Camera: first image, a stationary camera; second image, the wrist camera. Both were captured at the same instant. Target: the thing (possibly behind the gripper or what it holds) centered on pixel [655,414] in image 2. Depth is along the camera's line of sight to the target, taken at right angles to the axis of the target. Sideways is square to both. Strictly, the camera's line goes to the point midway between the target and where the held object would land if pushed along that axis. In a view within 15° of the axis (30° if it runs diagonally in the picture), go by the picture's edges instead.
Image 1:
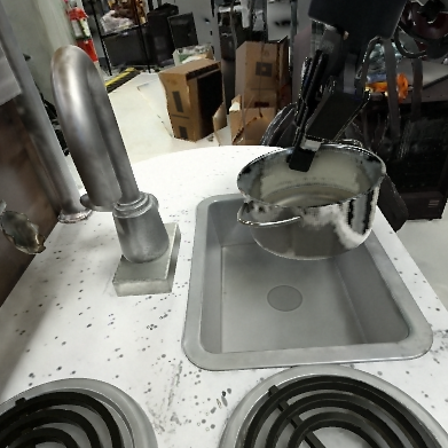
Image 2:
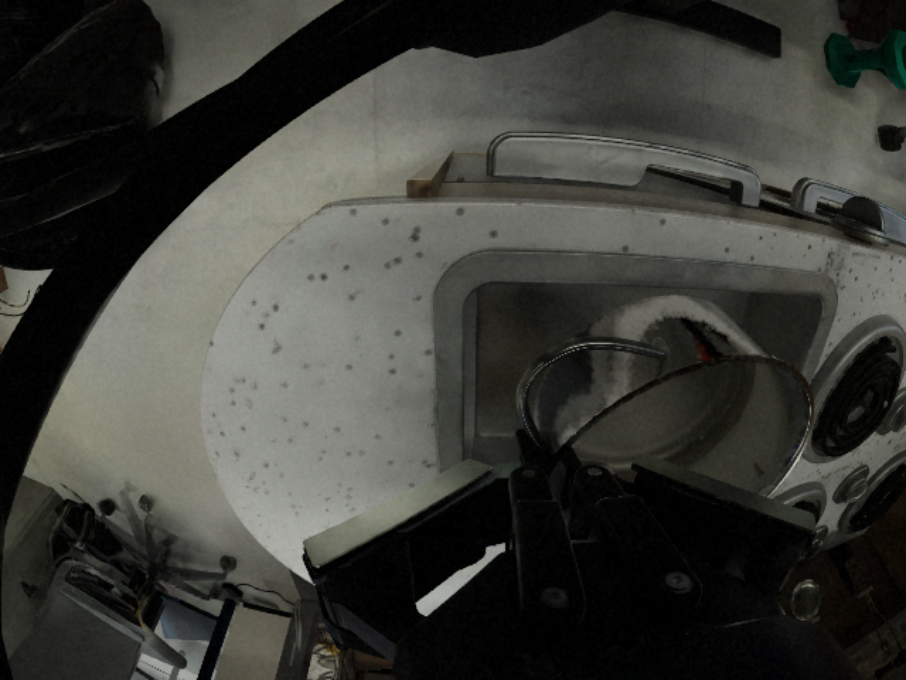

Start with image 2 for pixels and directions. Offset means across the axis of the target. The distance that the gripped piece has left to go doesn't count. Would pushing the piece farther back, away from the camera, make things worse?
No
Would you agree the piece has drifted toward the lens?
Yes
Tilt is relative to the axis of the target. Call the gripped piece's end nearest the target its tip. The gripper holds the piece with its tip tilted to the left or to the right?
The tip is tilted to the right.
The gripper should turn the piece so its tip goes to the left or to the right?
So the tip goes to the left.
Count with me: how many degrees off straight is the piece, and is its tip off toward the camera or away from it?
3 degrees, toward the camera.
